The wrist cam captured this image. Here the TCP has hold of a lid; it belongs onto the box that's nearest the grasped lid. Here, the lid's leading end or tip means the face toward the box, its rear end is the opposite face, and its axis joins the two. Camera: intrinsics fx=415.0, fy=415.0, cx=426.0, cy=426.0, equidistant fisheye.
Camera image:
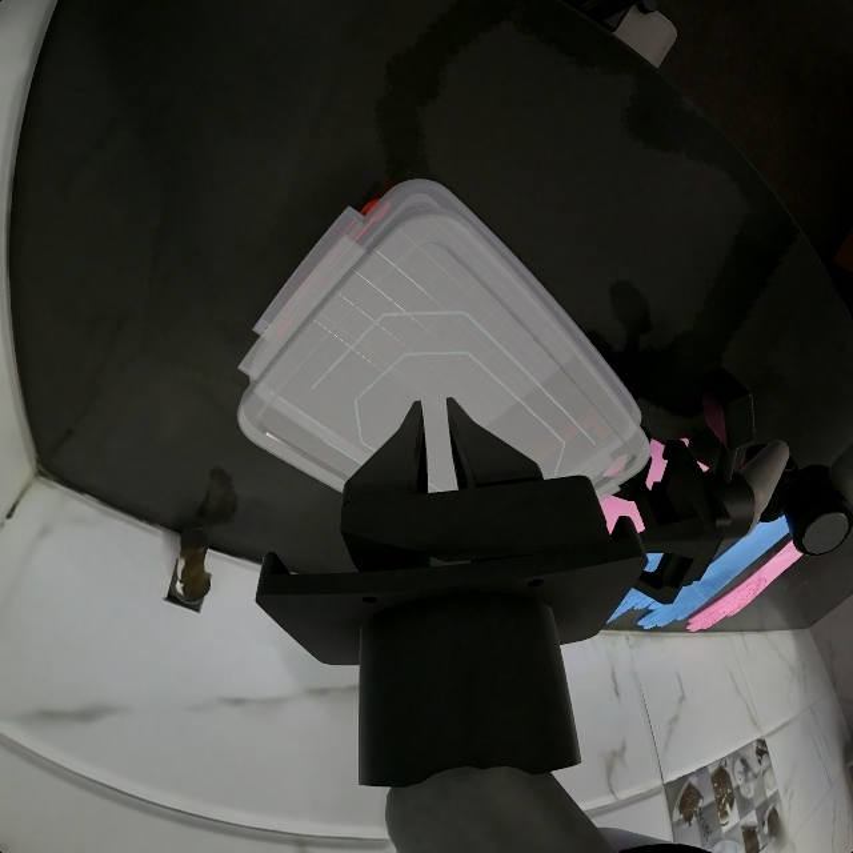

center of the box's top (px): (461, 405)
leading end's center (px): (465, 433)
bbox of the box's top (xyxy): [248, 187, 636, 532]
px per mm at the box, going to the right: 1.9
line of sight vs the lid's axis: 44°
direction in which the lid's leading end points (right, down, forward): [-0.05, -0.67, 0.74]
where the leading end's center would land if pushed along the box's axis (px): (463, 422)
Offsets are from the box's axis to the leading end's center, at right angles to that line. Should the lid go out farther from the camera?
No
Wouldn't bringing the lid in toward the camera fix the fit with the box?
Yes
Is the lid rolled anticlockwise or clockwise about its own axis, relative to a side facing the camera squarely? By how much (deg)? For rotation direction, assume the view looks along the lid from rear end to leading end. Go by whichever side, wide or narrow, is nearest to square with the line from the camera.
34° anticlockwise
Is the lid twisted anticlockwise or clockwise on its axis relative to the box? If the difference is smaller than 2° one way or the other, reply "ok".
ok
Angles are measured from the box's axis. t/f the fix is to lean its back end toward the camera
true
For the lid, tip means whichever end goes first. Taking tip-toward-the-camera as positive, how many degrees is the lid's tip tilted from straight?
4 degrees
